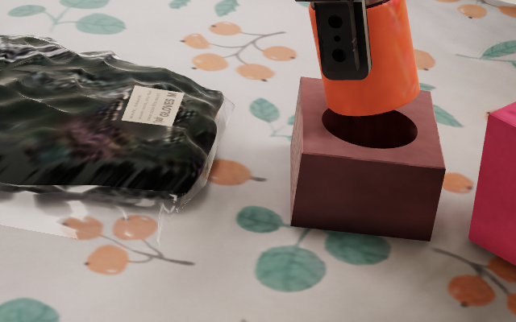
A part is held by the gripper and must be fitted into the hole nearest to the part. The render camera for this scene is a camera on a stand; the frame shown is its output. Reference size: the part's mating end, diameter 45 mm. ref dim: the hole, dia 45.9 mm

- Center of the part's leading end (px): (373, 97)
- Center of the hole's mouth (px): (369, 124)
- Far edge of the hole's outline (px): (373, 103)
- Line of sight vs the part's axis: 68°
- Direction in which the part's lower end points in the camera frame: [0.20, 0.90, 0.40]
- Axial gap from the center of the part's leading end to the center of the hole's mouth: 9.1 mm
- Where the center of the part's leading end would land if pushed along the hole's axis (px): (370, 114)

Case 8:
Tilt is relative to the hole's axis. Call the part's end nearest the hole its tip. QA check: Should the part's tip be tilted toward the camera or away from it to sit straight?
The tip should be tilted 3° away from the camera.

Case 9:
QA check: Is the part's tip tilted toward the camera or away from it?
The tip is tilted 3° toward the camera.

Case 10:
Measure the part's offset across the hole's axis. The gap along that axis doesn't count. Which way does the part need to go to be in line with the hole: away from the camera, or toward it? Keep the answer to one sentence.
It needs to go toward the camera.

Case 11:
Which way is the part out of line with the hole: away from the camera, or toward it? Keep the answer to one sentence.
It is out of line away from the camera.

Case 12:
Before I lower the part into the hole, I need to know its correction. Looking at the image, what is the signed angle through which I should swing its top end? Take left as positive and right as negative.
-19°
